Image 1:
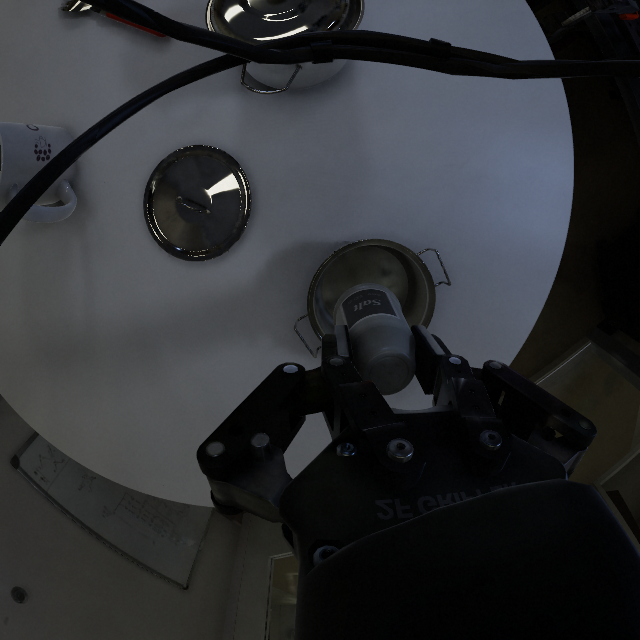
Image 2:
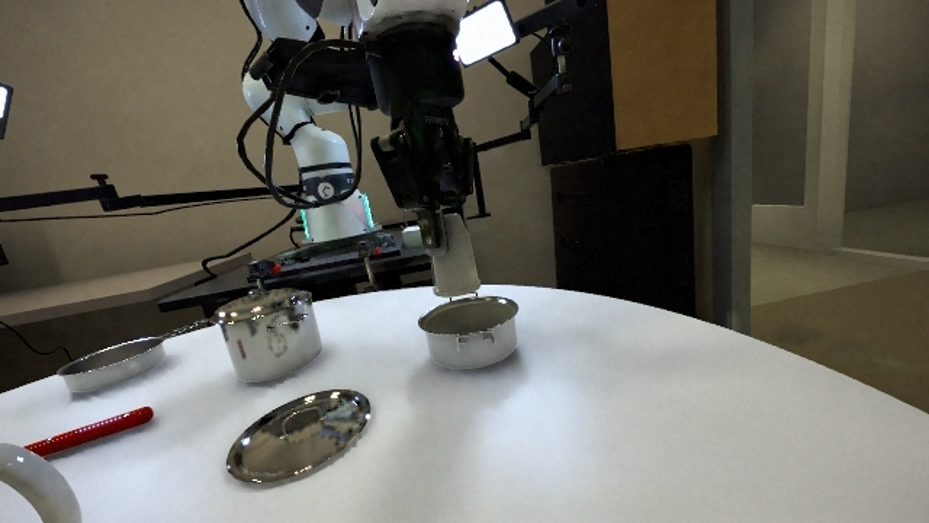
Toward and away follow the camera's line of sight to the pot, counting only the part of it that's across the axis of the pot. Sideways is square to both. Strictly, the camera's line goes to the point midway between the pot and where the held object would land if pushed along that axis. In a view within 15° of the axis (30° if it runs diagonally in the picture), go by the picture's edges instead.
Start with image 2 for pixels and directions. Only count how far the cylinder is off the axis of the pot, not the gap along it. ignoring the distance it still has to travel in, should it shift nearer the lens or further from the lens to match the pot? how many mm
further from the lens, 6.5 mm

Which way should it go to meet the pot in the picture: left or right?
Right
